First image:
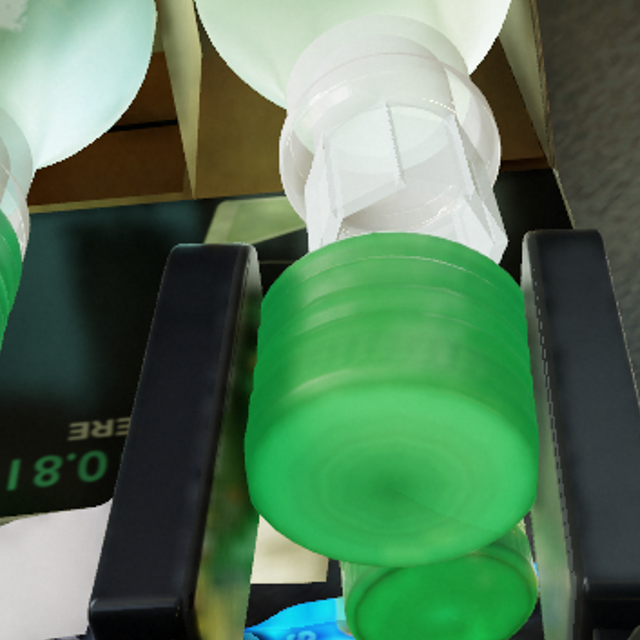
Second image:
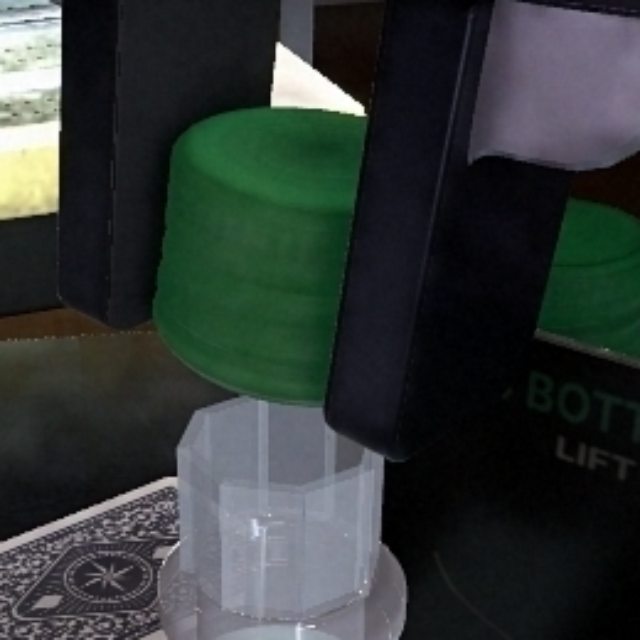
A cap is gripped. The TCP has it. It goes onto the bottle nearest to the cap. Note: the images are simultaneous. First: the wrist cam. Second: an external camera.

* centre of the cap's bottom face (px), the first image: x=395, y=323
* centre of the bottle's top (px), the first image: x=409, y=256
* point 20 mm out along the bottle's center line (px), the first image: x=436, y=400
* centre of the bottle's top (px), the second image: x=282, y=439
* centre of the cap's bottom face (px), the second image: x=292, y=342
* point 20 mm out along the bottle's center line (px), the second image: x=283, y=244
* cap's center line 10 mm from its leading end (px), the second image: x=307, y=240
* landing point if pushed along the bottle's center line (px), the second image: x=291, y=456
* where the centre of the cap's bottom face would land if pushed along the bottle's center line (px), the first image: x=382, y=242

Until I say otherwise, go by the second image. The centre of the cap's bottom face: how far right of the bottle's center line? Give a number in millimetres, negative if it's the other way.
0.9

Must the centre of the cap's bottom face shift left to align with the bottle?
yes

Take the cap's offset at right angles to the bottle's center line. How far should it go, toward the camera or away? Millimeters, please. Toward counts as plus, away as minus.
-3.3 mm

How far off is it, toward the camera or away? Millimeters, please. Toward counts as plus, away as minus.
+3.3 mm

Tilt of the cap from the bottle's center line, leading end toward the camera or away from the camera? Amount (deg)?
away, 2 degrees

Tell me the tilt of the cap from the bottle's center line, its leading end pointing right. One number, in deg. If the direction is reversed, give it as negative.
-7

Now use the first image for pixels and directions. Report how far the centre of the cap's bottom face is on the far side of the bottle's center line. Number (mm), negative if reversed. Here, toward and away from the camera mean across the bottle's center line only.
-2.4

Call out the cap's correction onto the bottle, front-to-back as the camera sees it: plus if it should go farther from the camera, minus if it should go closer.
+2.4 mm
